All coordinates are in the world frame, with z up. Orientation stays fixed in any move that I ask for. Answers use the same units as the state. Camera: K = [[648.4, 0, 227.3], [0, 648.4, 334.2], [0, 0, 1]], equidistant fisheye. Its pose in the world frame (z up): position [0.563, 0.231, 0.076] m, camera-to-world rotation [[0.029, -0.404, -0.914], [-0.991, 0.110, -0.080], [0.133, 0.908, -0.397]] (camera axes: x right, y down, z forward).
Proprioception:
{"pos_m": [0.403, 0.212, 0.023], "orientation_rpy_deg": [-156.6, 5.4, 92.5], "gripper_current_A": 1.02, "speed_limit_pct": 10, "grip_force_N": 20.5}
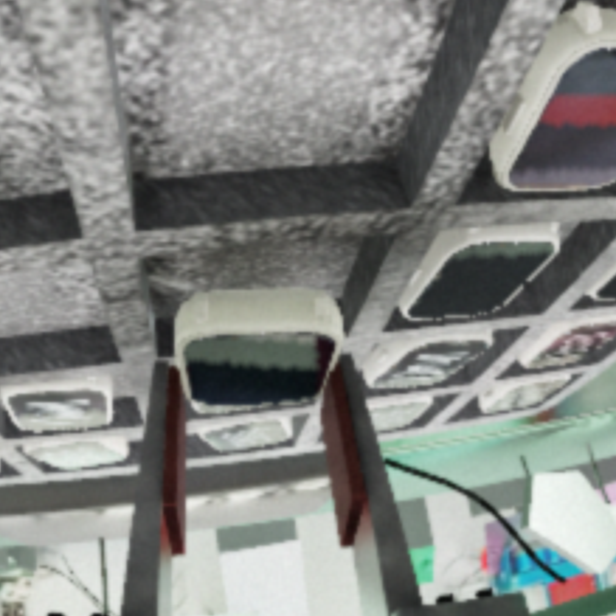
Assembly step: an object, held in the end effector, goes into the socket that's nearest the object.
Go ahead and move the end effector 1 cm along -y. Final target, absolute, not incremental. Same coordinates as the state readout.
[0.403, 0.202, 0.023]
